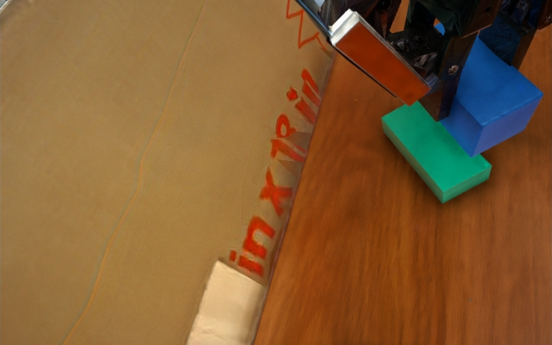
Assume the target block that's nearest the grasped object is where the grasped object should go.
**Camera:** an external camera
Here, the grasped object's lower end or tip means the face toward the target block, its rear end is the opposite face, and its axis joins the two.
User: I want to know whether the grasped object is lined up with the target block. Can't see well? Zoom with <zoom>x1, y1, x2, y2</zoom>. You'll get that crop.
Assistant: <zoom>252, 0, 552, 300</zoom>
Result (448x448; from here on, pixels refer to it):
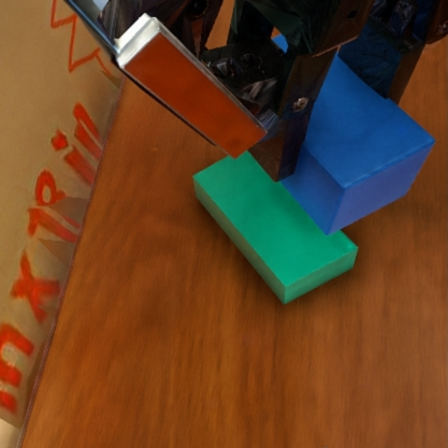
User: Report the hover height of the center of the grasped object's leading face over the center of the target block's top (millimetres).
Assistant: 17.8 mm
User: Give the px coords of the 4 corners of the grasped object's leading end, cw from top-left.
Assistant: [224, 118], [293, 81], [407, 195], [326, 237]
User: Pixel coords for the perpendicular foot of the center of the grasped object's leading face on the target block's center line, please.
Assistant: [268, 179]
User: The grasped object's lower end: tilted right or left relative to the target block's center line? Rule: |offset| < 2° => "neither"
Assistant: Left
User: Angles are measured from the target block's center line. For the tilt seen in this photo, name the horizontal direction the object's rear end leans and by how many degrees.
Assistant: Right, 4°
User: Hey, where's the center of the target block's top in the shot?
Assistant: [268, 208]
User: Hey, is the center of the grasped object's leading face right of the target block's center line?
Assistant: Yes
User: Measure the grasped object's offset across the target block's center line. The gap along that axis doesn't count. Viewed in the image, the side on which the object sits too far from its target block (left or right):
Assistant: Right
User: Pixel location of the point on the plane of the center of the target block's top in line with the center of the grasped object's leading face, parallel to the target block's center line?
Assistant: [305, 184]
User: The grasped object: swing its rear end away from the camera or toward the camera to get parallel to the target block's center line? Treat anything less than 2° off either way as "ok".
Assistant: Away
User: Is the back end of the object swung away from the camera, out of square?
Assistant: No
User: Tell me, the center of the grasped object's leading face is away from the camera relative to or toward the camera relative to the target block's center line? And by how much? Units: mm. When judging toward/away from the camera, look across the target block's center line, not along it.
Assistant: Away, 11.3 mm
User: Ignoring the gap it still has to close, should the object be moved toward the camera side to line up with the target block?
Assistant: Yes
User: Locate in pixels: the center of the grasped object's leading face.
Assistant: [308, 153]
